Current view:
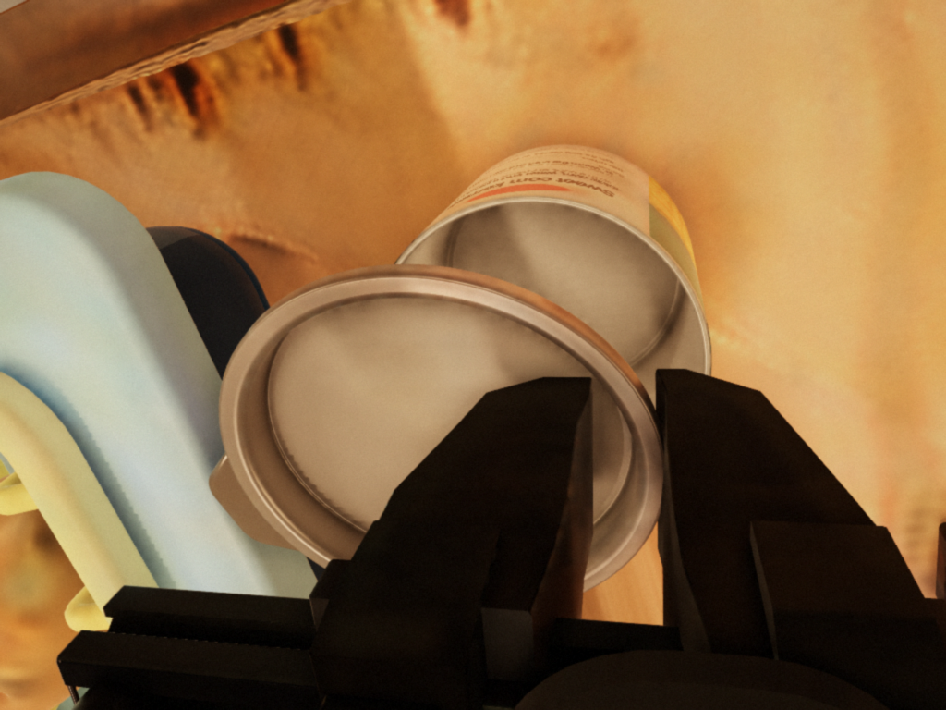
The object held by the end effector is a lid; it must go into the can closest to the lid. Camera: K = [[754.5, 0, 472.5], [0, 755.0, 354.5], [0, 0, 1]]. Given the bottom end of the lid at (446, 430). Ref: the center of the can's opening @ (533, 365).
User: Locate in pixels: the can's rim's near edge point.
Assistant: (597, 213)
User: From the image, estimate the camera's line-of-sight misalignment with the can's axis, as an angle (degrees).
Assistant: 26 deg
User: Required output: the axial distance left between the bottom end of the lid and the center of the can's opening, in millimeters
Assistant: 25.9 mm
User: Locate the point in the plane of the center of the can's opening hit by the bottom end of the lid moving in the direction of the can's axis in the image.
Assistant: (480, 358)
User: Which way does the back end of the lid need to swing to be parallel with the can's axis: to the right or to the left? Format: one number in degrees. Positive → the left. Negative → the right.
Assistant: 5
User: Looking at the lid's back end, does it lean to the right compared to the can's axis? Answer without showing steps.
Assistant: yes
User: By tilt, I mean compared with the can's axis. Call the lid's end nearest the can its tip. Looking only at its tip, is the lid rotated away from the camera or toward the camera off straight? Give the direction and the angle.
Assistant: Toward the camera, 10°
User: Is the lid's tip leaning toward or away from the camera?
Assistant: It's leaning toward the camera.
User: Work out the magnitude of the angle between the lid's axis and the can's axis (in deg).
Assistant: 11 deg
